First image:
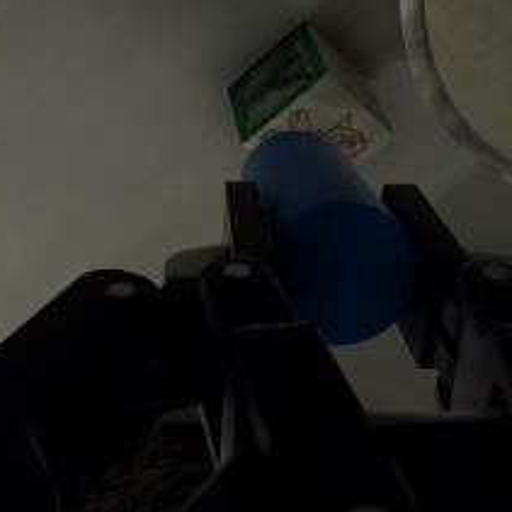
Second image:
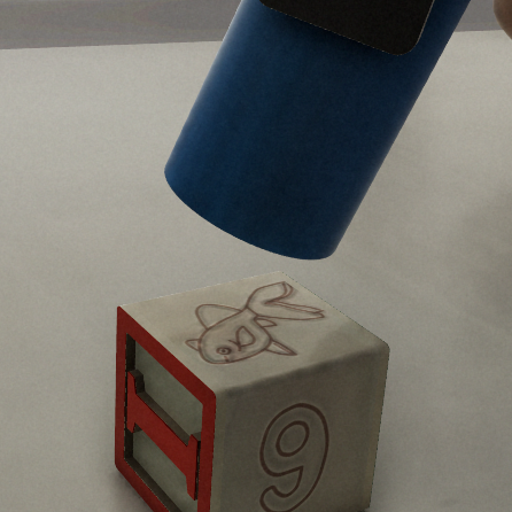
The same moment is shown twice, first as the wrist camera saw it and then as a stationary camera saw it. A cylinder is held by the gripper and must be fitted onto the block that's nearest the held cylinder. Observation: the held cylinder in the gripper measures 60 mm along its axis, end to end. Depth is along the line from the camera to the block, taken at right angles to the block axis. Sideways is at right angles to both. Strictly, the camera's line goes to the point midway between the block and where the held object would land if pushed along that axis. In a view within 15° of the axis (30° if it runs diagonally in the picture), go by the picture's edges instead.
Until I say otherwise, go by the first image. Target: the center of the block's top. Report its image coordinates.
[320, 141]
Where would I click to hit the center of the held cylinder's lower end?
[295, 185]
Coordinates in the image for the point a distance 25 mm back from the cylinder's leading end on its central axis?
[310, 216]
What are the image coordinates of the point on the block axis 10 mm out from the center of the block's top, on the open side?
[328, 163]
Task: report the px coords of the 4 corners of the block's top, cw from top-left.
[241, 145], [328, 70], [398, 137], [312, 203]
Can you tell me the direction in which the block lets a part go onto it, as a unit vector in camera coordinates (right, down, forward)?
[-0.07, -0.64, 0.76]
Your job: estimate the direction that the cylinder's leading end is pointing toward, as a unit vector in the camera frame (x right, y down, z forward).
[0.02, -0.32, 0.95]
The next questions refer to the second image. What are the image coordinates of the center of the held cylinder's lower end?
[250, 209]
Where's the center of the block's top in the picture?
[250, 323]
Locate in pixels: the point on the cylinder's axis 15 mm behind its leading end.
[293, 123]
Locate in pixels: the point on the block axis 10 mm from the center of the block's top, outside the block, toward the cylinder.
[255, 262]
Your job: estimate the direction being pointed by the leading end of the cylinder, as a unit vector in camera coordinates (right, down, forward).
[-0.43, 0.84, 0.34]
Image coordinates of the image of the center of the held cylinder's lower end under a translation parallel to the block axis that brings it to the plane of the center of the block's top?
[244, 294]
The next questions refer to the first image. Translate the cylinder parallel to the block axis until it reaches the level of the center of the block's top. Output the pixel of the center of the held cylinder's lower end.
[284, 152]
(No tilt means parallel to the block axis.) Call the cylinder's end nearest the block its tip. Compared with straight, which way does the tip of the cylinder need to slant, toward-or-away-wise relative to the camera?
Toward the camera
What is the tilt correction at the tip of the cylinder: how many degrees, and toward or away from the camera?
21° toward the camera
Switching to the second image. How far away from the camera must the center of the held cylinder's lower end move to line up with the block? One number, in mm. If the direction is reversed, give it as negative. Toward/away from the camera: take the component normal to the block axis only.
-9.8
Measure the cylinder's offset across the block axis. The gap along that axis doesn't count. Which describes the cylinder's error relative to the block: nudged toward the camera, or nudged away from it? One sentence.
It's nudged away from the camera.
